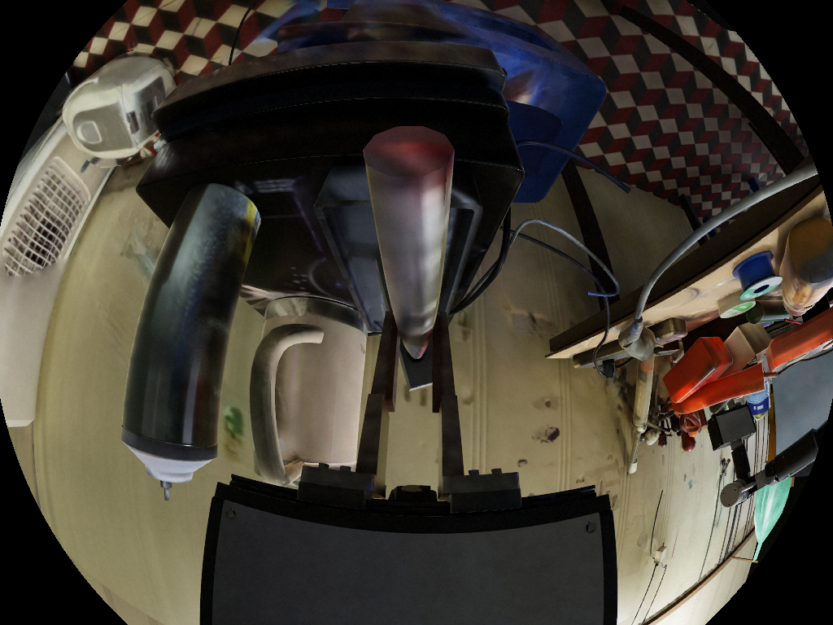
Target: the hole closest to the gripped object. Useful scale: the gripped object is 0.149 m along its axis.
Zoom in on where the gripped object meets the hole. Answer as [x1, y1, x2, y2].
[380, 300, 480, 400]
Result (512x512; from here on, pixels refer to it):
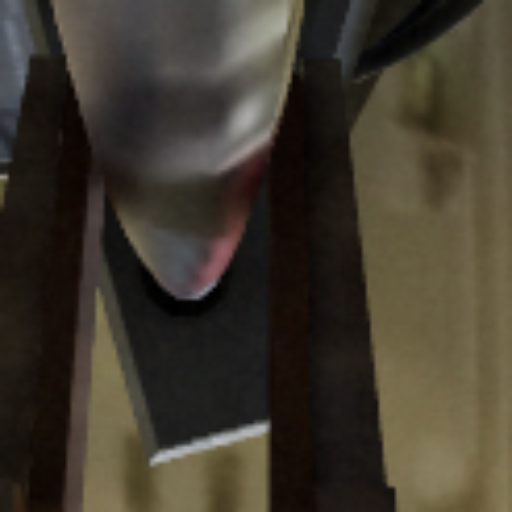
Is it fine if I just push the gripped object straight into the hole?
Not yet. Tilt the gripped object's tail end 7° right and 3° down in the image, pivoting on its leading end. Shift the gripped object 0.5 mm up in the image. Then slide it straight in.
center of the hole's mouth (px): x=185, y=270
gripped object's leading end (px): x=187, y=269
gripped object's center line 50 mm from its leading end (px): x=182, y=130
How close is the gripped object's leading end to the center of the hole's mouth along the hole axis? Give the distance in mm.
Unclear when looking along the axis: roughly 0 to 17 mm. A look from the side would settle it.
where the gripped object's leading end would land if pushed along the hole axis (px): x=185, y=274
